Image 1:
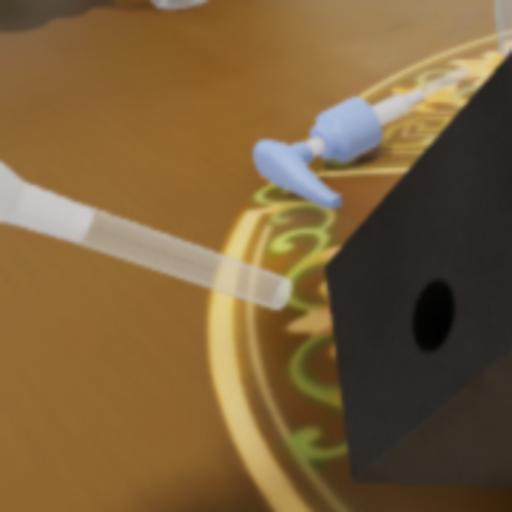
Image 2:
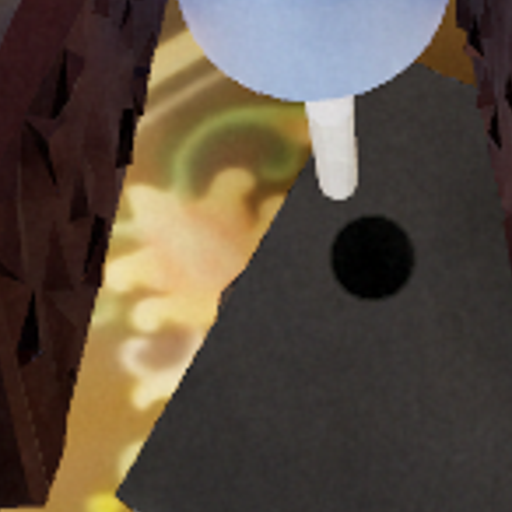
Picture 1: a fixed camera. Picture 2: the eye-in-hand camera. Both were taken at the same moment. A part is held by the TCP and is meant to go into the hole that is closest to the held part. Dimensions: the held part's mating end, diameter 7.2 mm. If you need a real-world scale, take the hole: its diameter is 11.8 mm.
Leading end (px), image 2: [338, 179]

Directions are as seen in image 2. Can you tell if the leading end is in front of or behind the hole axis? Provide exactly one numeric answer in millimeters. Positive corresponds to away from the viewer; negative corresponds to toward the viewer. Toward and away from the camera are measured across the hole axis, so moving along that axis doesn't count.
-0.3
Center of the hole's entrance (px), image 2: [372, 256]
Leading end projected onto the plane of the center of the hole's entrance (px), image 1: [442, 323]
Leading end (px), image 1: [282, 294]
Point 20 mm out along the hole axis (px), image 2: [367, 200]
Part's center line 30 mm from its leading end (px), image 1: [60, 217]
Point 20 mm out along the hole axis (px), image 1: [322, 295]
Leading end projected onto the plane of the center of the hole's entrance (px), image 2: [348, 261]

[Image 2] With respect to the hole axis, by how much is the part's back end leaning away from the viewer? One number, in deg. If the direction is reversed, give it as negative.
-9

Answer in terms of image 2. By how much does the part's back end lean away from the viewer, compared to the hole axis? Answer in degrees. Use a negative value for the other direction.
-9
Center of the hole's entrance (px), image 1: [433, 315]

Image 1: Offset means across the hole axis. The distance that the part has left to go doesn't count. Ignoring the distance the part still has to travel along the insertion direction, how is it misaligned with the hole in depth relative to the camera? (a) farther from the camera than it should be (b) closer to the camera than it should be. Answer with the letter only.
b

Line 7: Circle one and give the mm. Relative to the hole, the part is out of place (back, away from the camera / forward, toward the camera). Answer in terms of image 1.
Forward, toward the camera, 3.3 mm
